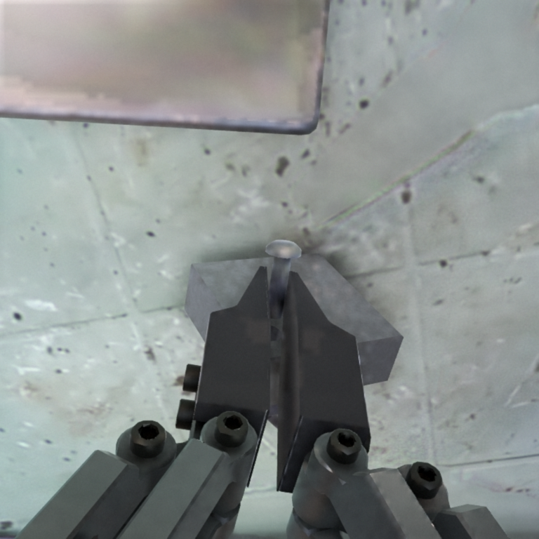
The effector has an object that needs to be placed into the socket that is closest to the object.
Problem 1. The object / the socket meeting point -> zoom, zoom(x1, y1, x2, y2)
zoom(200, 200, 360, 360)
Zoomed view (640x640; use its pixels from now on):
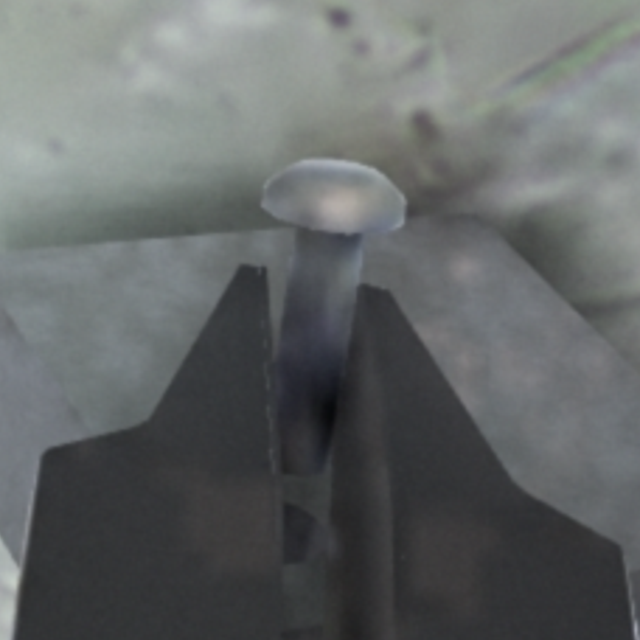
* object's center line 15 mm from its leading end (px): (328, 249)
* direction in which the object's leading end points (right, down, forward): [-0.13, 0.93, 0.35]
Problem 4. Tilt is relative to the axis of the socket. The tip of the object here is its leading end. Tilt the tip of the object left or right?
Left
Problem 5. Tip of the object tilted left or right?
Right
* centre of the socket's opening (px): (274, 531)
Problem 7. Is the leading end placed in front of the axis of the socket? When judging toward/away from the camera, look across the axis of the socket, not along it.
no
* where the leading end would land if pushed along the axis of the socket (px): (289, 488)
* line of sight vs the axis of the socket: 55 degrees
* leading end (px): (295, 462)
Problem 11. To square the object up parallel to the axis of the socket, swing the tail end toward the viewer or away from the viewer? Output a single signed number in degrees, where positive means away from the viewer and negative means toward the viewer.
-9
